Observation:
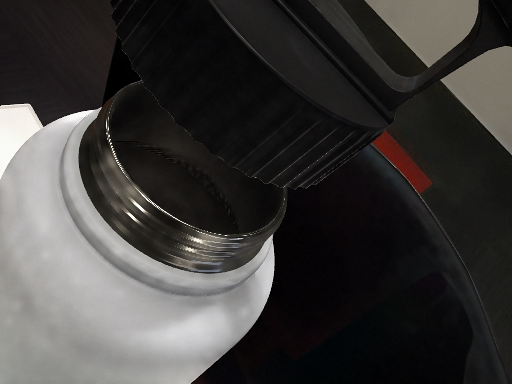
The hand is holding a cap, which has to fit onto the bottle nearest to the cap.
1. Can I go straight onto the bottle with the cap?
Not yet. Swing the cap's tail end 8° to the left and 5° toward the viewer, pivoting on its lower end. Shift the cap 5.9 mm to the right and 3.1 mm away from the viewer. Then push it straight on.
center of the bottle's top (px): (203, 152)
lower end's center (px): (231, 75)
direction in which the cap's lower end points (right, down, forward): [-0.65, 0.56, 0.52]
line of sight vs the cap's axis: 65°
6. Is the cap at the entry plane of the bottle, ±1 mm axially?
no
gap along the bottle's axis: 27.0 mm
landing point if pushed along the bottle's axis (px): (182, 145)
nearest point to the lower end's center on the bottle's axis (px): (253, 84)
